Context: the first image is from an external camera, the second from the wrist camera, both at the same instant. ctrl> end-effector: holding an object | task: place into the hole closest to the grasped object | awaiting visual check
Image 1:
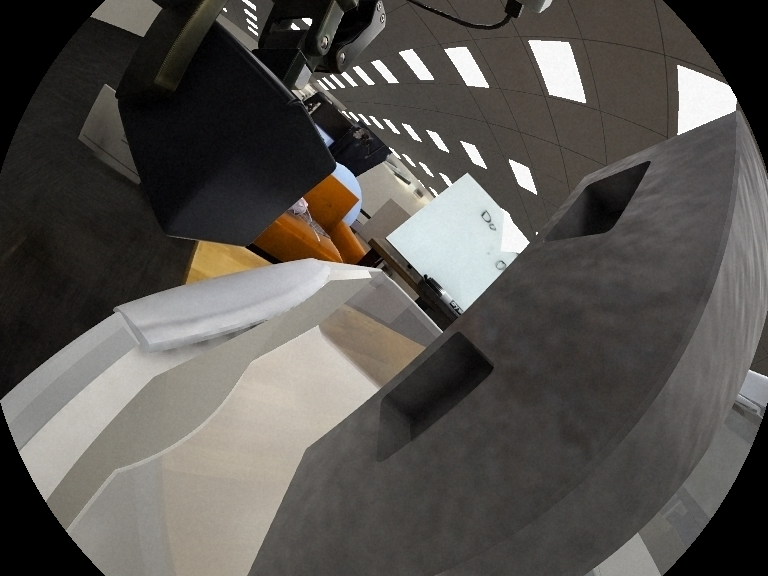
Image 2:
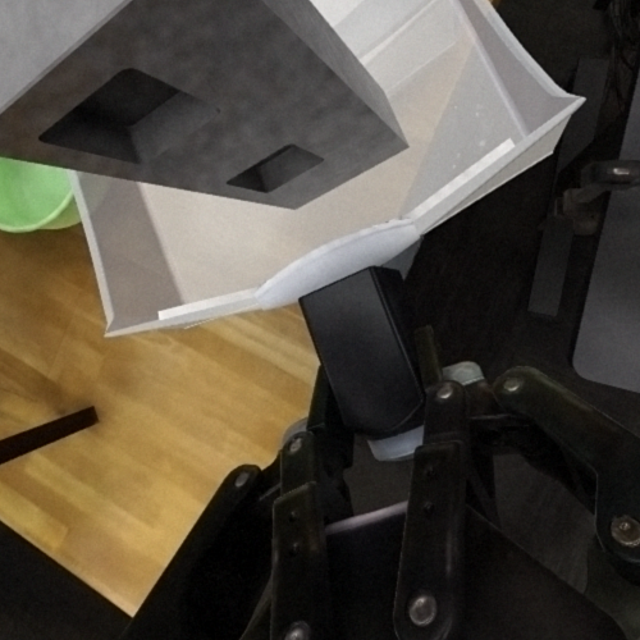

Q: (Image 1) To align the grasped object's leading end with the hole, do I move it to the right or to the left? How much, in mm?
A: left, 5.2 mm
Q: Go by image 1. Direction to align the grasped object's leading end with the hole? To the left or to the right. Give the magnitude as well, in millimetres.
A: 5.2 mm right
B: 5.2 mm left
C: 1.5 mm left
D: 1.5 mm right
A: B
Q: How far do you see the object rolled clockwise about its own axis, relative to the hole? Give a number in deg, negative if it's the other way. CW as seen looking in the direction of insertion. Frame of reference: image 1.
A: 0
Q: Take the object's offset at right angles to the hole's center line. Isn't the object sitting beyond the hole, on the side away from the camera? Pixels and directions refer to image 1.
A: No
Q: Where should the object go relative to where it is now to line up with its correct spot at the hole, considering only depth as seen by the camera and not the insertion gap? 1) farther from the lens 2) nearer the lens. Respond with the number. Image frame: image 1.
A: 1
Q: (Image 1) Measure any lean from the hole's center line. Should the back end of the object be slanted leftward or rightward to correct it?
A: It should be slanted leftward.
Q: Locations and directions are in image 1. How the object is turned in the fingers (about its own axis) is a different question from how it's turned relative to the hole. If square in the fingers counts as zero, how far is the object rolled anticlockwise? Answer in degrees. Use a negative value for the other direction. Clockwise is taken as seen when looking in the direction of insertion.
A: 8
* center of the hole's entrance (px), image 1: (425,388)
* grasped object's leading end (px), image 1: (263,192)
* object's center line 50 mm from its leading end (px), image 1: (193,87)
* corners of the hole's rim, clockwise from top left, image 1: (380,399), (458,329), (497,367), (375,466)
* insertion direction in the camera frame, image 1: [0.70, 0.71, 0.03]
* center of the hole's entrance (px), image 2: (277,171)
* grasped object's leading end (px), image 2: (350,283)
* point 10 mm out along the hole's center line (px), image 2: (285,190)
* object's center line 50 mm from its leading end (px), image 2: (393,401)
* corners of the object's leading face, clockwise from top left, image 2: (294,299), (373,264), (400,269), (333,298)
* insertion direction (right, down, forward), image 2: [-0.39, -0.91, 0.12]
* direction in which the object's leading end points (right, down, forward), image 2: [-0.34, -0.92, 0.21]
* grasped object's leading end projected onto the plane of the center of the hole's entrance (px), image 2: (295,151)
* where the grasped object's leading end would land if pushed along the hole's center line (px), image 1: (459,392)
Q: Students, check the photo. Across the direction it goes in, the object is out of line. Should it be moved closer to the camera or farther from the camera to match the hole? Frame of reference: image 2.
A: Farther
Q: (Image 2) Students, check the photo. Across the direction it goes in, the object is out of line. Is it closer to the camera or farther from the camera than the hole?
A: Closer
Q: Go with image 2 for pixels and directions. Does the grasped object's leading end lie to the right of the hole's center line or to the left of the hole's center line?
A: right
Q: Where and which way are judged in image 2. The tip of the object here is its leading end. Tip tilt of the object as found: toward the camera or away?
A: As found, the tip is tilted 5° away from the camera.
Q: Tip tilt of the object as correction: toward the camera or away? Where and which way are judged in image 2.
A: As correction, the tip should be tilted 5° toward the camera.
